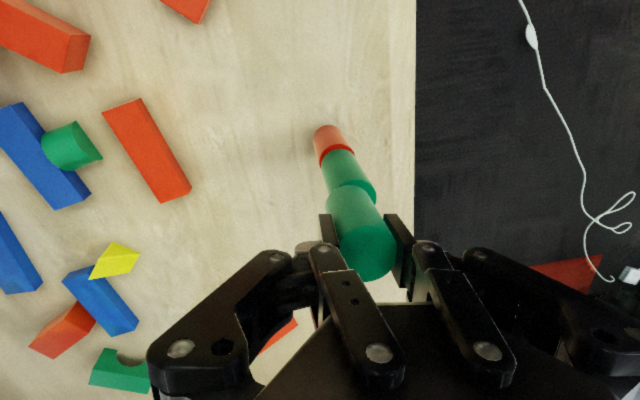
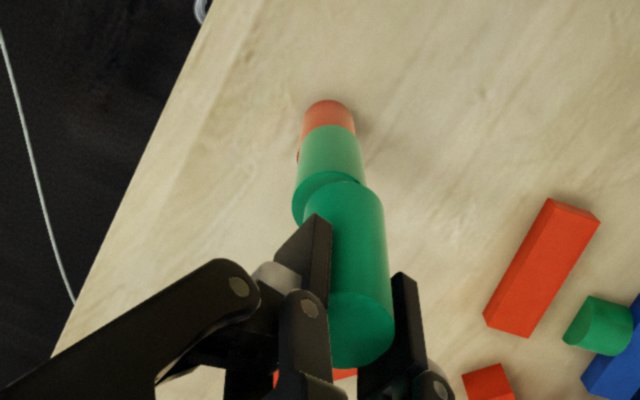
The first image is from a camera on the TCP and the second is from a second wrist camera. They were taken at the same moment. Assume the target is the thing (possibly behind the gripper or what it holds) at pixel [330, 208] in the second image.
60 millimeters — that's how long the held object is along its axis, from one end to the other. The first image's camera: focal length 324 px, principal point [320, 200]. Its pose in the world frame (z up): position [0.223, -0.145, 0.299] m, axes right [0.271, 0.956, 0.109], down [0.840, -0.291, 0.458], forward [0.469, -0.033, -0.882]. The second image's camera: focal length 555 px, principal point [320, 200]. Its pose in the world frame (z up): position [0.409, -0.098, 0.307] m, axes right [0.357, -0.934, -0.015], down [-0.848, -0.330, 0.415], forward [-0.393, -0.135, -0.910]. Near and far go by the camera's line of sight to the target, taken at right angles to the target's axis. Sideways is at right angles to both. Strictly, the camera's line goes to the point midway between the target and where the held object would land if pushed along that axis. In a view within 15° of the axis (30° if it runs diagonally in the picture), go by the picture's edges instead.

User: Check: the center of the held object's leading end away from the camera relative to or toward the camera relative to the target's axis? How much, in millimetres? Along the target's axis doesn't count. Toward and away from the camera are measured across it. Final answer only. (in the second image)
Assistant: Away, 1.2 mm
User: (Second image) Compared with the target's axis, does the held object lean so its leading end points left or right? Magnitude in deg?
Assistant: Right, 2°
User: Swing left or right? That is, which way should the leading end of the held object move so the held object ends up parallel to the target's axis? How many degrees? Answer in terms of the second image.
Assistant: Left, 2°
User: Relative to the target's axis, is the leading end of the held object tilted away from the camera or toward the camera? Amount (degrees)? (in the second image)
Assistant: Toward, 7°
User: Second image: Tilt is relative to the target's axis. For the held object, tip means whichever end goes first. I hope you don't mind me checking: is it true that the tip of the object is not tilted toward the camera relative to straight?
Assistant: No
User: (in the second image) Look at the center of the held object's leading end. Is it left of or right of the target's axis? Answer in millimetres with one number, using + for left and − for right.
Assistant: -5.0
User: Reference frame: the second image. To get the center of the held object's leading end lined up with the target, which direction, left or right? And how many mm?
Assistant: Left, 5.0 mm
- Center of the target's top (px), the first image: [354, 200]
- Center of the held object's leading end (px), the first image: [348, 207]
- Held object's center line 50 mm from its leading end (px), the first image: [362, 245]
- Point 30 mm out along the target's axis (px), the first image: [365, 225]
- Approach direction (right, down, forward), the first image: [-0.11, -0.46, 0.88]
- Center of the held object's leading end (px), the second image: [344, 215]
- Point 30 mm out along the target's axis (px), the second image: [330, 247]
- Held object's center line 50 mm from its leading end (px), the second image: [342, 309]
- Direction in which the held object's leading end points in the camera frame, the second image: [0.05, -0.53, 0.85]
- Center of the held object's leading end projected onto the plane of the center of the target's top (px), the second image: [344, 210]
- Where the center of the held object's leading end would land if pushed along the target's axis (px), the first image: [346, 204]
